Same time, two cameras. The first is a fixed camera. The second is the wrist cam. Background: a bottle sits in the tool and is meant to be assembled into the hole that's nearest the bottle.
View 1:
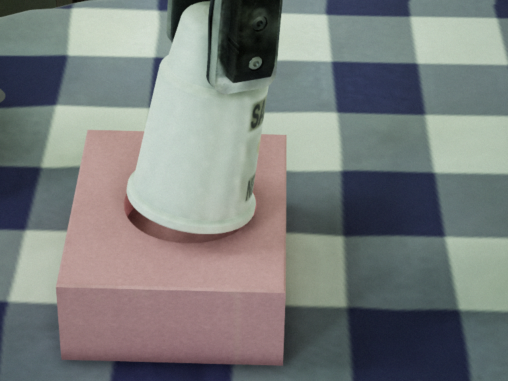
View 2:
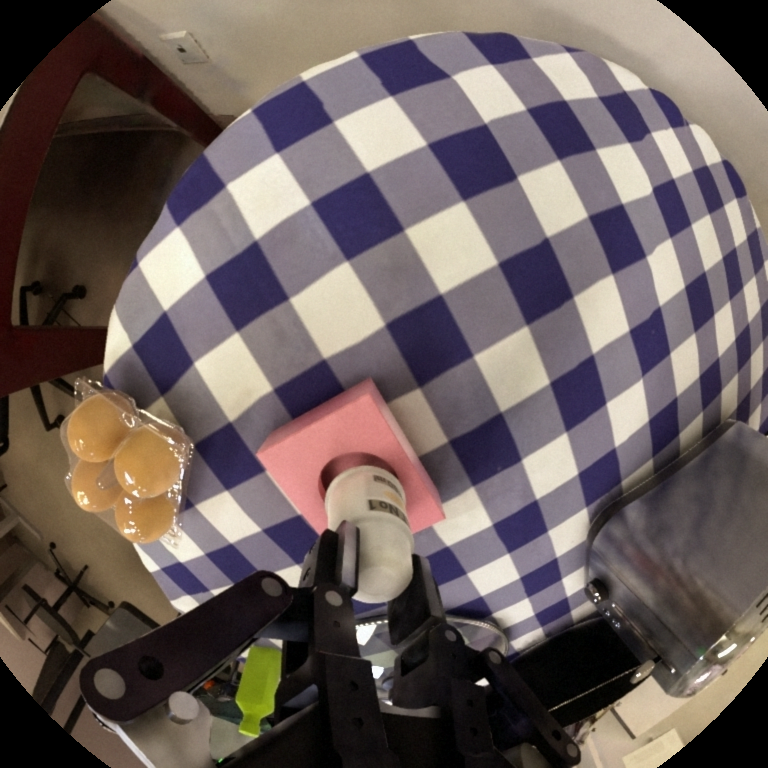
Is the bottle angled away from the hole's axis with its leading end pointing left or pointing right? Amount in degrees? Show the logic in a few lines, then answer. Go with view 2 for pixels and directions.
Leading end at [365, 502]
50 mm back along its center line: [372, 551]
If it were straight, that would be at [362, 566]
The difference has a component of 8.4 px right
At about 2.31 px/mm, that's 8.4 / 2.31 = 3.6 mm
Its rear end leans asin(3.6 / 50) = 4° that way, so its leading end points left
Final answer: Left, 4°

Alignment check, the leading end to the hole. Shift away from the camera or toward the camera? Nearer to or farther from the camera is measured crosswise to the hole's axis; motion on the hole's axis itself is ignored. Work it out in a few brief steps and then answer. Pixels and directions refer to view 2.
View 2: leading end at [365, 502], hole at [358, 487]
View 1: leading end at [190, 200], hole at [190, 202]
Let g be the gap along the axis, d the offset away from view 2's camera, and s the offset to the right in view 2
s ≈ 4.4 mm
In view 2 it looks 8.0 mm out along the axis: 0.55 g + 0.83 d - 0.02 s = 8.0
In view 1 it looks 0.8 mm out along the axis: 0.81 g - 0.47 d - 0.36 s = 0.8
Solving: g = 6.2 mm, d = 5.6 mm
Final answer: Toward

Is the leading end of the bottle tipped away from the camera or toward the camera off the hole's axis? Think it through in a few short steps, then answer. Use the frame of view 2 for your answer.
Leading end at [365, 502]
50 mm back along its center line: [372, 551]
If it were straight, that would be at [362, 566]
The difference has a component of 14.0 px toward the camera
At about 1.53 px/mm, that's 14.0 / 1.53 = 9.2 mm
Its rear end leans asin(9.2 / 50) = 11° that way, so its leading end points away from the camera
Final answer: Away

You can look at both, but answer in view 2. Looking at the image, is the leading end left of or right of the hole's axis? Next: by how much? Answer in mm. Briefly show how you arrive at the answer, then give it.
Leading end at [365, 502], hole at [358, 487]
Gap along the axis ≈ 6.1 mm
Pushed straight in, it lands at [365, 496]
Its miss has a component of 7.5 px right
Scale that way ≈ 1.73 px/mm
Offset = 7.5 / 1.73 = 4.3 mm
Final answer: Right, 4.3 mm
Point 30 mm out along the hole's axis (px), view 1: [189, 132]
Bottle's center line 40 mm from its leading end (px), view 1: [209, 99]
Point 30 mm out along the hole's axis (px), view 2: [355, 520]
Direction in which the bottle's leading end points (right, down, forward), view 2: [-0.11, -0.09, 0.99]
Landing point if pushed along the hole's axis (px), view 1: [190, 214]

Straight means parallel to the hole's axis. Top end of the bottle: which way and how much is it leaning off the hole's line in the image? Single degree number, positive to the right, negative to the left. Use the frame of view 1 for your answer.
10°

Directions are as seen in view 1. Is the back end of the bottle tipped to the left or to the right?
right
